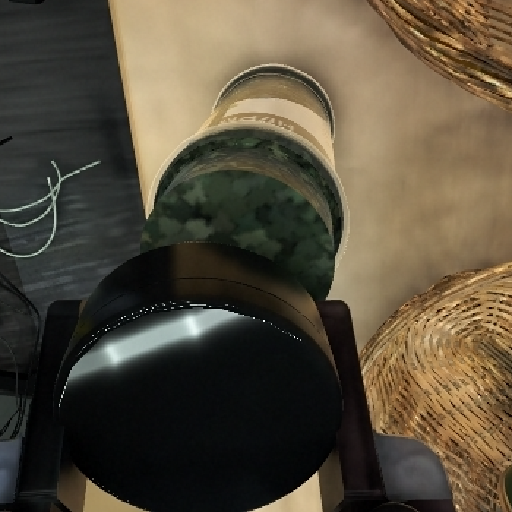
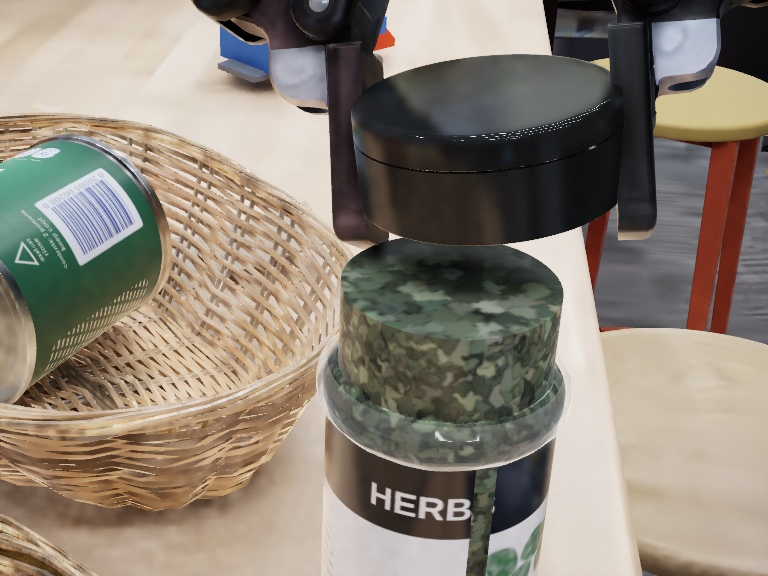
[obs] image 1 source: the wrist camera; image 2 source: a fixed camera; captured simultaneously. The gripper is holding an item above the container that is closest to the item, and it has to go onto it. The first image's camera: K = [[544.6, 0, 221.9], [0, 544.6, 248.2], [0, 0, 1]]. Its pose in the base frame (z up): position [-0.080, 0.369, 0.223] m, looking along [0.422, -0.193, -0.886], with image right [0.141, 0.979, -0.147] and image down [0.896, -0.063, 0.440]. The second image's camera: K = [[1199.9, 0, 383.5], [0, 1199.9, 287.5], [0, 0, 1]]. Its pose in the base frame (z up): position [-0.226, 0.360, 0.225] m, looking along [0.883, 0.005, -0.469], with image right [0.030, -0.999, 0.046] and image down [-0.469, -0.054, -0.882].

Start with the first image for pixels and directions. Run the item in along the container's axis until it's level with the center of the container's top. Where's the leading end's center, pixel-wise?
[212, 315]
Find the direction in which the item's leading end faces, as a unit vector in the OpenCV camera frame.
[-0.01, -0.45, 0.90]
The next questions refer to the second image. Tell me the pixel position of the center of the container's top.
[451, 283]
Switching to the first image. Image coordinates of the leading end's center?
[201, 352]
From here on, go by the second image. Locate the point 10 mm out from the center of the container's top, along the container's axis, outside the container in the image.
[455, 234]
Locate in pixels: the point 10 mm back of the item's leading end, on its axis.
[488, 141]
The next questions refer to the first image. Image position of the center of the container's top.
[235, 263]
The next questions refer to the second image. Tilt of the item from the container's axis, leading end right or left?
right
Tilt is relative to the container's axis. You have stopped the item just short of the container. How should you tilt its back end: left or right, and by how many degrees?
Right, 9°
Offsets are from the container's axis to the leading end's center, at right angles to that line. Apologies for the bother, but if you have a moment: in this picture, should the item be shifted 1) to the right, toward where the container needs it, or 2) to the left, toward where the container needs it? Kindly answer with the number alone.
2
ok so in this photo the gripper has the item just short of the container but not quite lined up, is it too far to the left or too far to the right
too far to the right
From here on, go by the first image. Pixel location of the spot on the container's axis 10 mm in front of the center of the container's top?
[228, 287]
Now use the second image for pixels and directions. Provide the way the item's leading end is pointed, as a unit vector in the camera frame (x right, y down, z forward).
[0.11, 0.89, 0.44]
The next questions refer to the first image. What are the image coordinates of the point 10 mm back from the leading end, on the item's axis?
[199, 385]
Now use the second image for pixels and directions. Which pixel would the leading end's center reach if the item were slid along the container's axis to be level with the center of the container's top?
[486, 254]
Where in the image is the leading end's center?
[492, 191]
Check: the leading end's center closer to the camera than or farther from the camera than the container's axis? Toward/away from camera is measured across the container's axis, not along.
farther
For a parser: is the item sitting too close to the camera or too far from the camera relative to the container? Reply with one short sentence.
It is too far from the camera.
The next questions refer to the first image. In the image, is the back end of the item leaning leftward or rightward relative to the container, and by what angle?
Rightward, 9°
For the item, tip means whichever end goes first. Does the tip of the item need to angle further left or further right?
Further right
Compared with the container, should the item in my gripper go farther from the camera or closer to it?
It should go closer to the camera.
